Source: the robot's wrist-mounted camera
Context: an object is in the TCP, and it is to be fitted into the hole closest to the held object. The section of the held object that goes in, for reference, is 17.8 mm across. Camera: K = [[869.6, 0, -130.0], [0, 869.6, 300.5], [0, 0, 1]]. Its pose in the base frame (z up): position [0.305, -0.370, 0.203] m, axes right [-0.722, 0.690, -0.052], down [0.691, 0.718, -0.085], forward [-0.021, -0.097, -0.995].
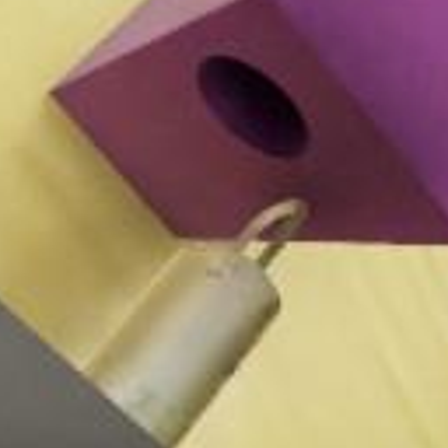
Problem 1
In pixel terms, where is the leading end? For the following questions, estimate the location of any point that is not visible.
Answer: (291, 202)
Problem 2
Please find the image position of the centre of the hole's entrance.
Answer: (250, 108)
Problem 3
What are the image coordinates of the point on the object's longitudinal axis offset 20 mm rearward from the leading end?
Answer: (223, 288)
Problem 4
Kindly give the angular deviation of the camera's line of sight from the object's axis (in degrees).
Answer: 53 degrees
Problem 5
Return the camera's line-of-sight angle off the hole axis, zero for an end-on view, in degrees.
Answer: 64 degrees
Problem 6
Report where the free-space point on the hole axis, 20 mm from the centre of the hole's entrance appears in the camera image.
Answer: (157, 198)
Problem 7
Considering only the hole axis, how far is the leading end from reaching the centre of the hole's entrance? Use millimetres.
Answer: 1.6 mm
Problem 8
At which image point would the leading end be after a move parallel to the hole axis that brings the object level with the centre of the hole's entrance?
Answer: (298, 196)
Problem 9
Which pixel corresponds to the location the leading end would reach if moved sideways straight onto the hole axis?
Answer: (243, 115)
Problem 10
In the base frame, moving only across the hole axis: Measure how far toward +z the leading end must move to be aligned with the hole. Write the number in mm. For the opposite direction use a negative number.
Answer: +10.3
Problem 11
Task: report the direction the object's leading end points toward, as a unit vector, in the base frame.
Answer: [-0.97, -0.07, -0.25]
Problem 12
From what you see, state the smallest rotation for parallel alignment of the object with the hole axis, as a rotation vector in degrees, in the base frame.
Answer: [0, 15, -4]
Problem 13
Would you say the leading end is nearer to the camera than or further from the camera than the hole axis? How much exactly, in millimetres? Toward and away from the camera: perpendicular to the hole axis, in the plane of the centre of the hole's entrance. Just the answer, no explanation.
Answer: Further, 11.9 mm
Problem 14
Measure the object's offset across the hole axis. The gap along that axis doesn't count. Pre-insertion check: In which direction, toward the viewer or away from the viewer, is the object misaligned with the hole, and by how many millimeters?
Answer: Away from the viewer, 11.9 mm
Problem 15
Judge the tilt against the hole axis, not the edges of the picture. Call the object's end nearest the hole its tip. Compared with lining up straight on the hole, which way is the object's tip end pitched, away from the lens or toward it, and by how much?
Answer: Away from the lens, 14°
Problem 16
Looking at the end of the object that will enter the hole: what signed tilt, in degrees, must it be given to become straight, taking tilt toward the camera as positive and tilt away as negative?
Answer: 14°
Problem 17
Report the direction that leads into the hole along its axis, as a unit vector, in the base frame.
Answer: [-1.00, 0.00, 0.00]
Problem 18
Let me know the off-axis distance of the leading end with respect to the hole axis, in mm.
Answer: 19.0 mm
